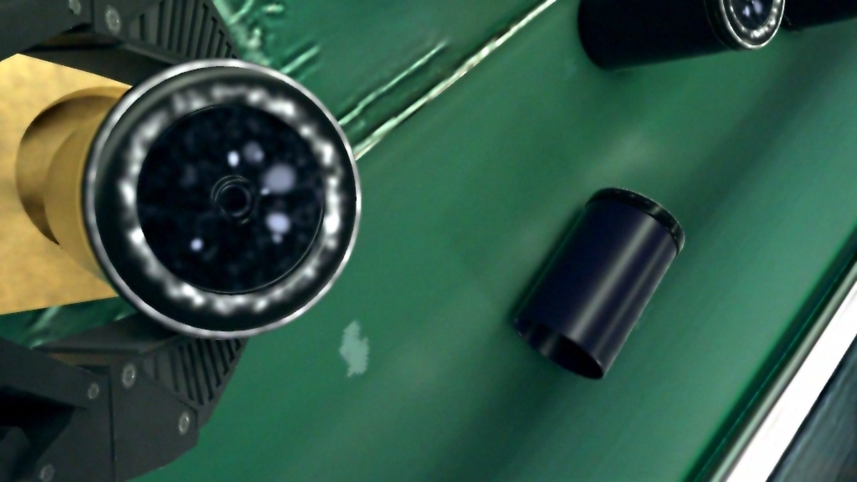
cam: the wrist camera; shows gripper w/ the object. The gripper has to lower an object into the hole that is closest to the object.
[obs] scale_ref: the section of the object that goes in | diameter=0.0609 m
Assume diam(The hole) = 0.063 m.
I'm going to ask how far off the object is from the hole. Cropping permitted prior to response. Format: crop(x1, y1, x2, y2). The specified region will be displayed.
crop(0, 0, 430, 430)
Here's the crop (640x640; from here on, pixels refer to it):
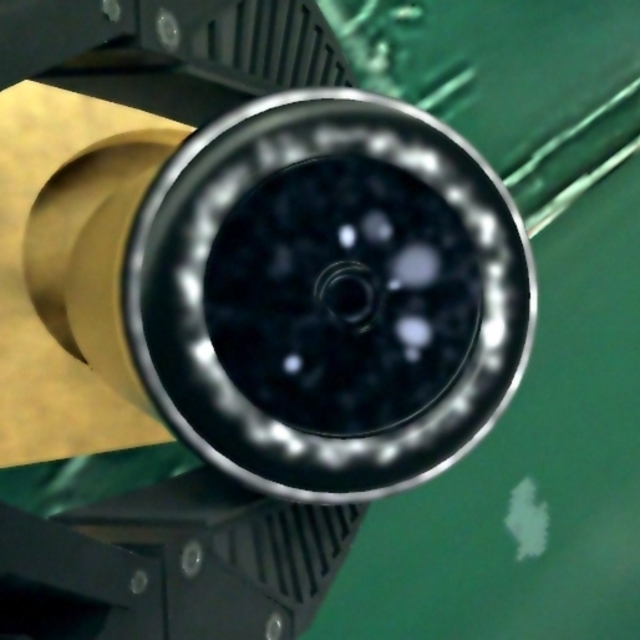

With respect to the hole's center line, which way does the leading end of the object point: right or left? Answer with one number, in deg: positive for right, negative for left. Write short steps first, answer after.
Leading end at [215, 295]
50 mm back along its center line: [272, 296]
If it were straight, that would be at [269, 299]
The difference has a component of 3.3 px right
At about 5.43 px/mm, that's 3.3 / 5.43 = 0.6 mm
Its rear end leans asin(0.6 / 50) = 1° that way, so its leading end points left
Answer: -1

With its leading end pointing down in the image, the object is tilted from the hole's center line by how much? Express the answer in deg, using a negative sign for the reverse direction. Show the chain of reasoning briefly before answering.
Leading end at [215, 295]
50 mm back along its center line: [272, 296]
If it were straight, that would be at [269, 299]
The difference has a component of 3.1 px up in the image
At about 5.25 px/mm, that's 3.1 / 5.25 = 0.6 mm
Its rear end leans asin(0.6 / 50) = 1° that way, so its leading end points down in the image
Answer: 1

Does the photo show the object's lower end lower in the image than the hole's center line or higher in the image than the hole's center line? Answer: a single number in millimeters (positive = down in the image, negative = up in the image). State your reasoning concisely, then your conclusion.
Leading end at [215, 295], hole at [175, 261]
Gap along the axis ≈ 15.4 mm
Pushed straight in, it lands at [202, 294]
Its miss has a component of 32.5 px down in the image
Scale that way ≈ 4.13 px/mm
Offset = 32.5 / 4.13 = 7.9 mm
Answer: 7.9

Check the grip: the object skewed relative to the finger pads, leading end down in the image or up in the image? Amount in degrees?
0°
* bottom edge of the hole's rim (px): [180, 391]
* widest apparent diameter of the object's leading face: 281 px
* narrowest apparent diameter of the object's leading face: 262 px
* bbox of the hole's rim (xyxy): [22, 128, 308, 391]
